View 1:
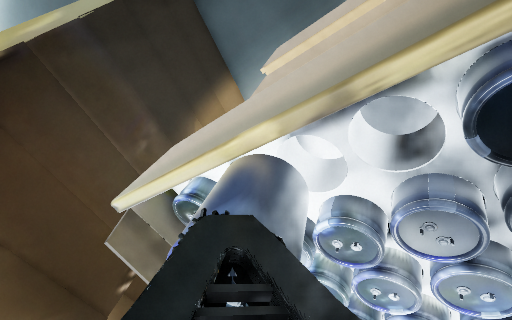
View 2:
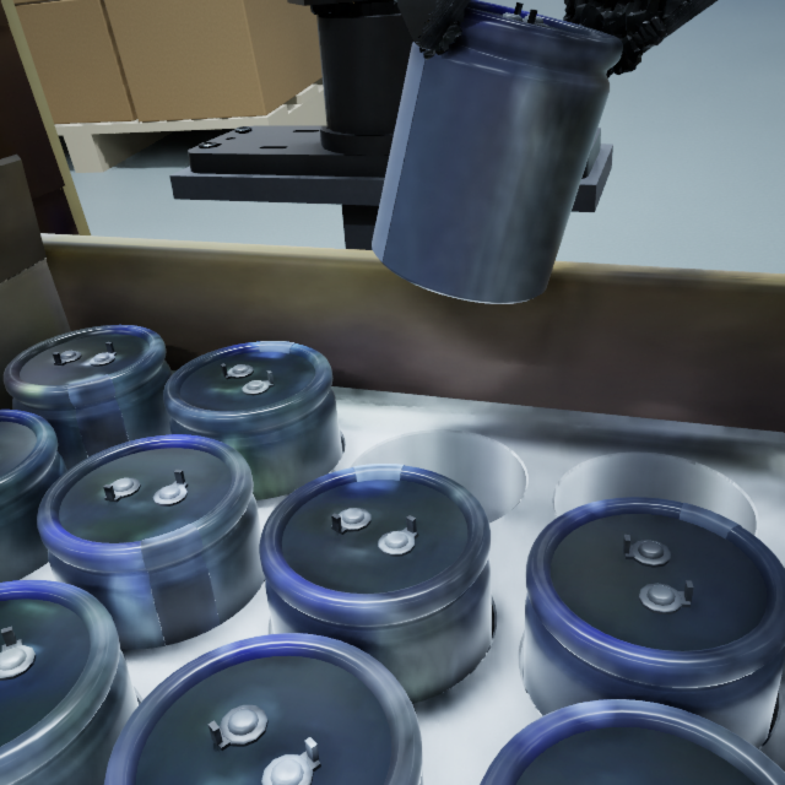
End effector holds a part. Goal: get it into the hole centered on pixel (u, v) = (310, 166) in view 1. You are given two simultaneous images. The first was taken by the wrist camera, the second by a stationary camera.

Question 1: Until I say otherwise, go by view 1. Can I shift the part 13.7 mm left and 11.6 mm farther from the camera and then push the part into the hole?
No. That move goes the wrong way. Swing the part's tail end 5° left and 14° farther from the camera, pivoting on its leading end. Move the part 13.7 mm right and 11.6 mm farther from the camera. Then push it straight in.
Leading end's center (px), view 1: (264, 193)
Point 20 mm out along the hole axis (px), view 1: (299, 189)
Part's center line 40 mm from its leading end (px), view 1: (236, 263)
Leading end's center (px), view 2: (458, 267)
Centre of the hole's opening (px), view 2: (436, 476)
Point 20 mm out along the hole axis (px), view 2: (432, 397)
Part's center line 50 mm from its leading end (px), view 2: (523, 16)
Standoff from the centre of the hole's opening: 42.4 mm
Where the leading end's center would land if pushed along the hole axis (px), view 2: (462, 435)
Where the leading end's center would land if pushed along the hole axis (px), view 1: (294, 139)

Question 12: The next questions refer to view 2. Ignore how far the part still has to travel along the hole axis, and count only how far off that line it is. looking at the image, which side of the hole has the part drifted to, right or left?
right

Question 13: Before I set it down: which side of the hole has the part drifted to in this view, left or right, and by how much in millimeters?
Right, 6.3 millimeters
